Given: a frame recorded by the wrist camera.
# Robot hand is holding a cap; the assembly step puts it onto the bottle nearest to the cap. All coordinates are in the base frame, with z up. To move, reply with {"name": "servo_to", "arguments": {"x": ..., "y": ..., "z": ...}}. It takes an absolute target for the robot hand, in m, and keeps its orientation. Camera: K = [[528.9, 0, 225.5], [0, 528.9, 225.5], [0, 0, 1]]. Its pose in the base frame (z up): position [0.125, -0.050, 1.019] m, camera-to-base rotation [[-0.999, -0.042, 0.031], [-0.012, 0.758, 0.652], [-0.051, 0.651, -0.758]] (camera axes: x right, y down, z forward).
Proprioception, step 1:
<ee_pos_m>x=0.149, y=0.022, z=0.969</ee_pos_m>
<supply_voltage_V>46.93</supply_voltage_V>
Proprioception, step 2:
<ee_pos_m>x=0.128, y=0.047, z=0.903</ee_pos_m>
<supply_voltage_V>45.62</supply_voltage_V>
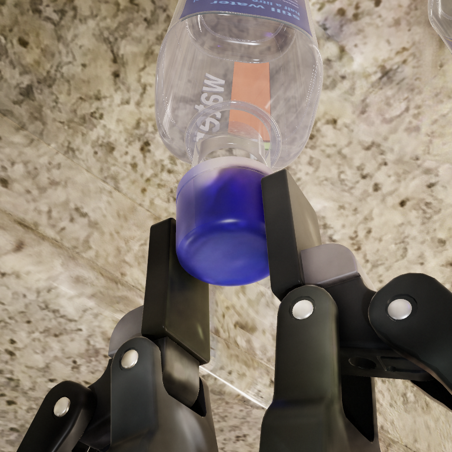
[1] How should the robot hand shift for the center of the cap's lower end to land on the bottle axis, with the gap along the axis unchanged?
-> {"name": "servo_to", "arguments": {"x": 0.128, "y": 0.050, "z": 0.903}}
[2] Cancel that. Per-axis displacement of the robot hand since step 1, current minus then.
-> x=-0.021, y=0.025, z=-0.066
